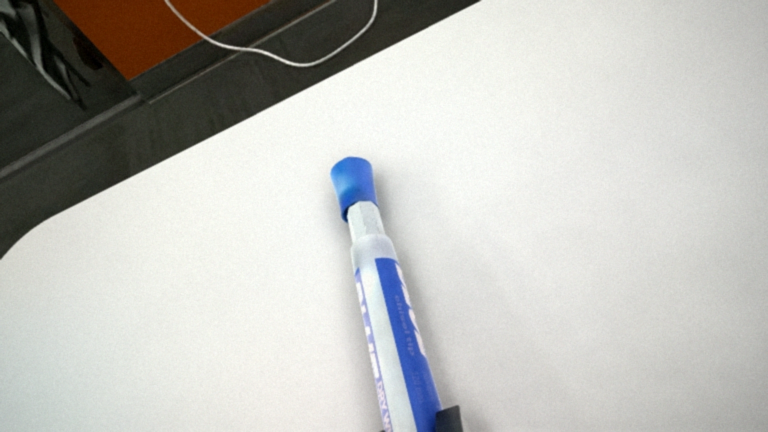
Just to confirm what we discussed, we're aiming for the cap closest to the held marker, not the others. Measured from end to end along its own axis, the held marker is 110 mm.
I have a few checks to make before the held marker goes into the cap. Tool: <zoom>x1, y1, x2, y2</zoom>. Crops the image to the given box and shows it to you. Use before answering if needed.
<zoom>300, 160, 430, 290</zoom>
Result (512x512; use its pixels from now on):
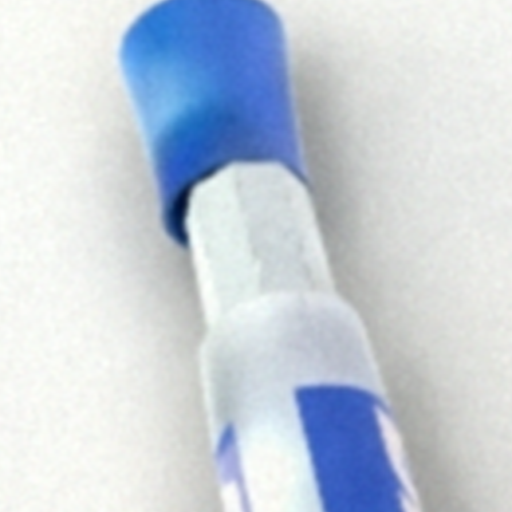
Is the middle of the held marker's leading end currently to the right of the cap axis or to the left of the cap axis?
right
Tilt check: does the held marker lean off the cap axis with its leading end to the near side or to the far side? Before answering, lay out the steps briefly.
If it were straight, the held marker would be seen about 52° from end-on
It's seen about 47° from end-on
Its rear end leans 52 - 47 = 5° to the near side, so its leading end points to the far side
=> far side
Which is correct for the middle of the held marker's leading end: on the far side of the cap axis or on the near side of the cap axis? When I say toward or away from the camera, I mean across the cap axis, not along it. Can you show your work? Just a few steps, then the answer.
Leading end at (246, 204), cap at (237, 209)
Gap along the axis ≈ 1.1 mm
Pushed straight in, it lands at (244, 196)
Its miss has a component of 10.7 px to the near side
Scale that way ≈ 5.98 px/mm
Offset = 10.7 / 5.98 = 1.8 mm
=> near side
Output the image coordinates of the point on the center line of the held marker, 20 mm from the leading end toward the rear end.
(283, 353)
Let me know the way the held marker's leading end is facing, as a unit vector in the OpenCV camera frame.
[-0.20, -0.72, 0.66]
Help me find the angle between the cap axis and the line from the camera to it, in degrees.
52°
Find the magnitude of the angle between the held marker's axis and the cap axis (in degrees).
5°
